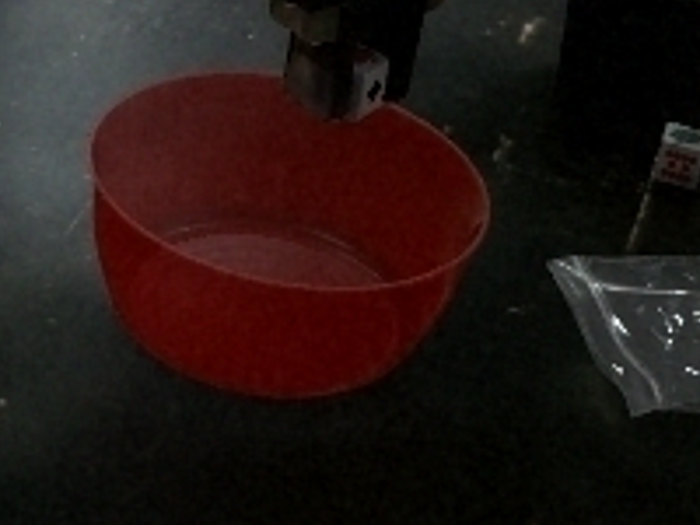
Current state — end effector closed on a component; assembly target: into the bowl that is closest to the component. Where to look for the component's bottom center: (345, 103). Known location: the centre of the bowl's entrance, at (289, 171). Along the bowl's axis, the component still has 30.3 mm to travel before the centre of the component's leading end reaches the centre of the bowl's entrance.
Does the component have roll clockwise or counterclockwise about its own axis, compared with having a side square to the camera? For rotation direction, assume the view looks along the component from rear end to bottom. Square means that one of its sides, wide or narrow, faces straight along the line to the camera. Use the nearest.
Clockwise
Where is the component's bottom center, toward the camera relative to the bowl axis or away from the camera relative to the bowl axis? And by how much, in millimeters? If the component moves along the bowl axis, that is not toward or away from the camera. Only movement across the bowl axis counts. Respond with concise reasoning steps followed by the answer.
Bottom at (345, 103), bowl at (289, 171)
Gap along the axis ≈ 30.3 mm
Pushed straight in, it lands at (326, 193)
Its miss has a component of 14.4 px toward the camera
Scale that way ≈ 1.79 px/mm
Offset = 14.4 / 1.79 = 8.0 mm
Answer: Toward, 8.0 mm
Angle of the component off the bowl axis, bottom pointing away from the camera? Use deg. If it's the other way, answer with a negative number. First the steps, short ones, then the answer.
Bottom at (345, 103)
10 mm back along its center line: (352, 73)
If it were straight, that would be at (352, 73)
The difference has a component of 0.2 px toward the camera
At about 1.69 px/mm, that's 0.2 / 1.69 = 0.1 mm
Its rear end leans asin(0.1 / 10) = 1° that way, so its bottom points away from the camera
Answer: 1
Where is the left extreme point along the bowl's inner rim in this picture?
(95, 131)
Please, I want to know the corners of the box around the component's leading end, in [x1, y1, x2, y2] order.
[307, 82, 384, 124]
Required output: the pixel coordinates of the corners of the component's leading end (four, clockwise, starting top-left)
(307, 102), (336, 82), (384, 105), (355, 124)
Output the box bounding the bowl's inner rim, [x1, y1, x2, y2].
[92, 71, 485, 286]
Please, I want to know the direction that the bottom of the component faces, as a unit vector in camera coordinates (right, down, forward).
[-0.17, 0.87, 0.47]
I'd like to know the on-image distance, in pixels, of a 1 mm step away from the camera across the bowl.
1.8
